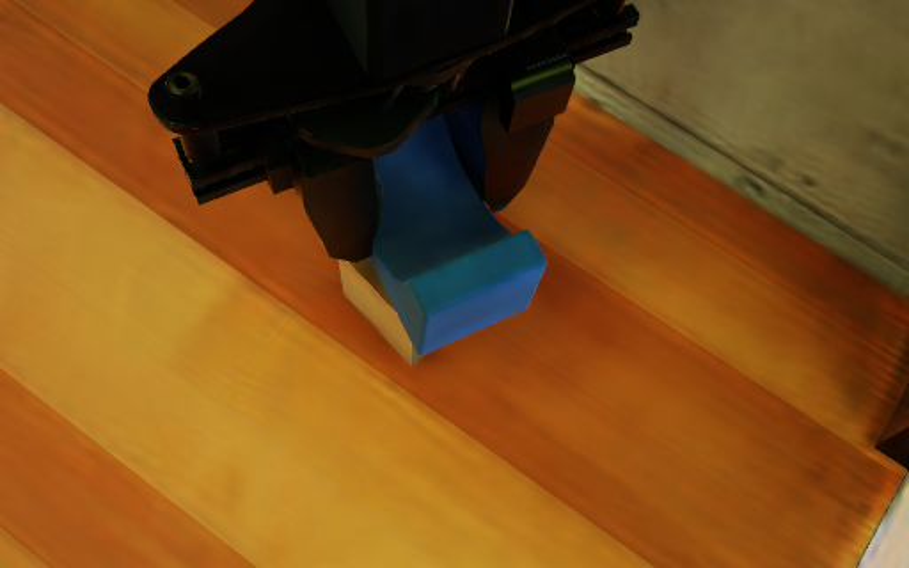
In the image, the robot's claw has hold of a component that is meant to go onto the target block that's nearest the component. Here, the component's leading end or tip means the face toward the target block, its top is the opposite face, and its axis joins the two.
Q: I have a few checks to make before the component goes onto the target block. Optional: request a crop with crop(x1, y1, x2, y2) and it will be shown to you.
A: crop(220, 40, 610, 430)
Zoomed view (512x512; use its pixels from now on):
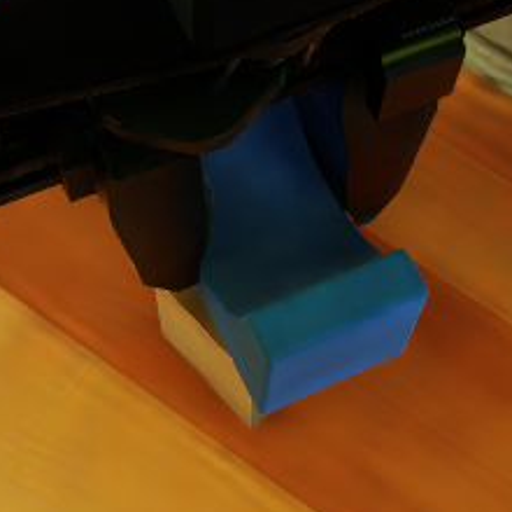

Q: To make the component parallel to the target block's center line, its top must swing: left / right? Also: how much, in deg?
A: 3° left

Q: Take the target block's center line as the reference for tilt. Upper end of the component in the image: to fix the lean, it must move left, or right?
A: left

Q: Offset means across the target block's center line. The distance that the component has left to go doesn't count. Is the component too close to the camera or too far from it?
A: Too far

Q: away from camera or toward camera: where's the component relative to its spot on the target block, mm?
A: away from camera, 2.7 mm

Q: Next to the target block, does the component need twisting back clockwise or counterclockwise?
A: counterclockwise

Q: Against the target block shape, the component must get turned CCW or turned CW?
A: CCW

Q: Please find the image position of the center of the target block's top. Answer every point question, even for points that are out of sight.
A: (256, 281)

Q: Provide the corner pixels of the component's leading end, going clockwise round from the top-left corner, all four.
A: (125, 147), (263, 95), (404, 354), (259, 418)

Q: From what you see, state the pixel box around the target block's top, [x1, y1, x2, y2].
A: [149, 186, 363, 383]

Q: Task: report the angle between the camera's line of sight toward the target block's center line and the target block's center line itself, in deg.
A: 24

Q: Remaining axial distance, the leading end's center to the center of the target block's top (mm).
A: 9.2 mm

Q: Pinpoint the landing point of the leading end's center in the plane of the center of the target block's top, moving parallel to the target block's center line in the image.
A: (261, 269)
